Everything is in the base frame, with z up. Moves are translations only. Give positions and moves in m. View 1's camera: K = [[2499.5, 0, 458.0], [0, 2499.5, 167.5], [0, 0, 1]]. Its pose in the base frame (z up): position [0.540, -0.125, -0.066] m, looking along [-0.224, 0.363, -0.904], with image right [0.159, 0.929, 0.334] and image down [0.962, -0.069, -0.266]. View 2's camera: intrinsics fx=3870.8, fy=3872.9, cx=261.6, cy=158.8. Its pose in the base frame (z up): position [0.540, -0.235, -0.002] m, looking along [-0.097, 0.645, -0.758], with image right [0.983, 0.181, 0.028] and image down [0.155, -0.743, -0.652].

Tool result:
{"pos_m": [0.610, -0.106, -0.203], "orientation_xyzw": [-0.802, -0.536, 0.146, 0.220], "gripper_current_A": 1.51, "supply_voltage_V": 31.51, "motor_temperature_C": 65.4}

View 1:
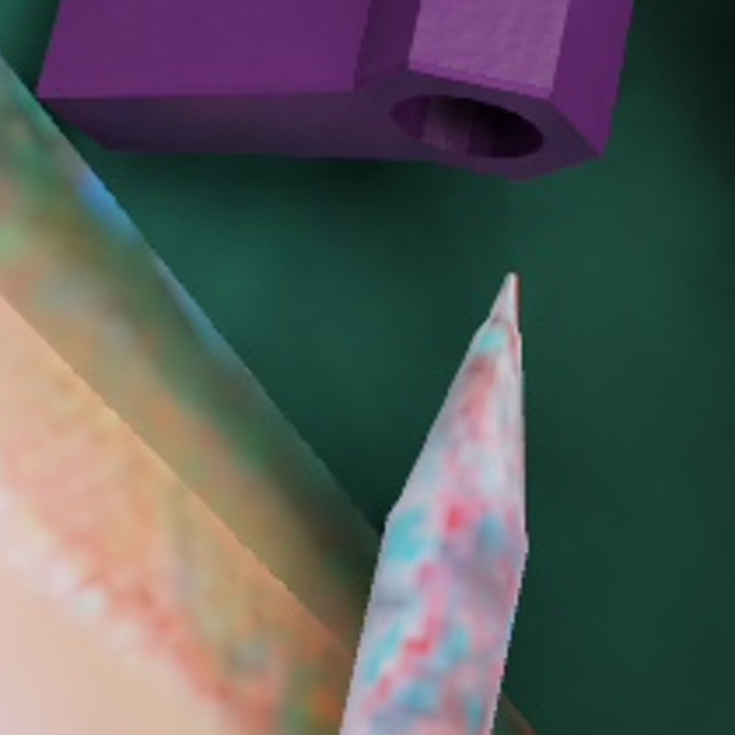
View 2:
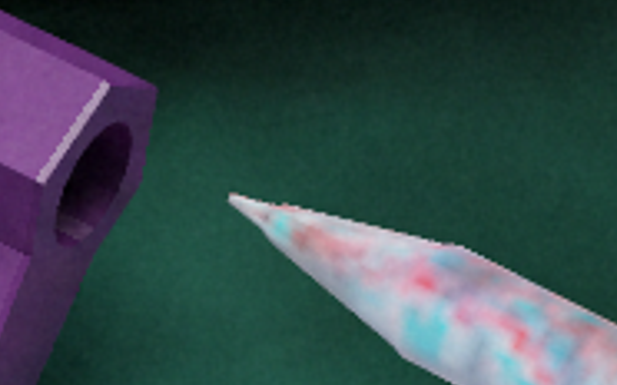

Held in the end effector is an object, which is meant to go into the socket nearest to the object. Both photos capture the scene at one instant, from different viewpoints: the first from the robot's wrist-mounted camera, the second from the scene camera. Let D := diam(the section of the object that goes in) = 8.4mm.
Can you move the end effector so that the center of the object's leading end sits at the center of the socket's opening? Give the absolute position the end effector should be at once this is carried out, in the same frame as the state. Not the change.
[0.601, -0.108, -0.202]
